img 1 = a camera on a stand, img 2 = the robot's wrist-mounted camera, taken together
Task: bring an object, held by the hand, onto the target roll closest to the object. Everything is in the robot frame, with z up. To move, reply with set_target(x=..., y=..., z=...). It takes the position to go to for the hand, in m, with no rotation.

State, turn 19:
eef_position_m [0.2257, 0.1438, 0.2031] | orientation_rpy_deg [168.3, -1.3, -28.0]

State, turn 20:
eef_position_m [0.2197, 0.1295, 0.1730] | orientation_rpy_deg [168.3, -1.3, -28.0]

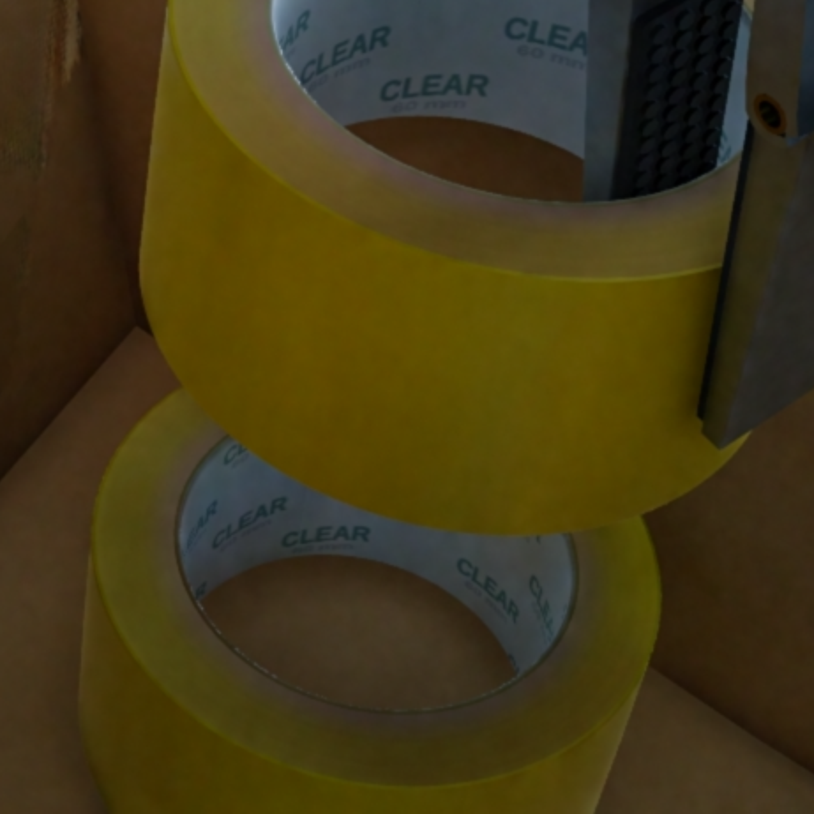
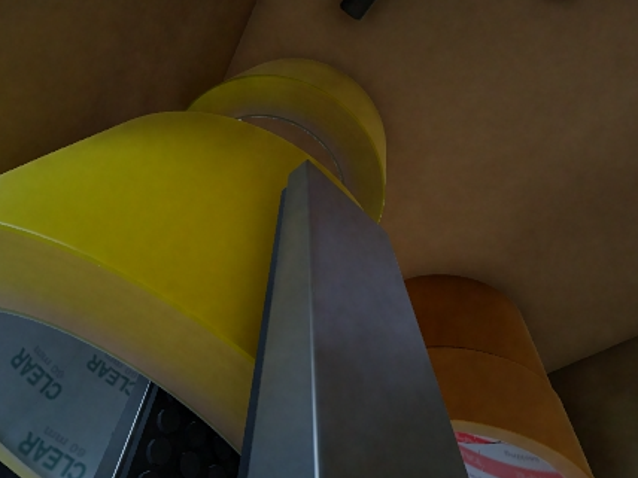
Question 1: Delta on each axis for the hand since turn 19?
[-0.0060, -0.0143, -0.0301]

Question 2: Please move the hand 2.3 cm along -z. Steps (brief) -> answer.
Now at [0.2197, 0.1295, 0.1730]
Move by [0.0000, 0.0000, -0.0230]
x: 0.2197 + 0.0000 = 0.2197
y: 0.1295 + 0.0000 = 0.1295
z: 0.1730 - 0.0230 = 0.1500
Answer: set_target(x=0.2197, y=0.1295, z=0.1500)

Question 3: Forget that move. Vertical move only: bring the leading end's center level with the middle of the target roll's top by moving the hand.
set_target(x=0.2197, y=0.1295, z=0.0925)
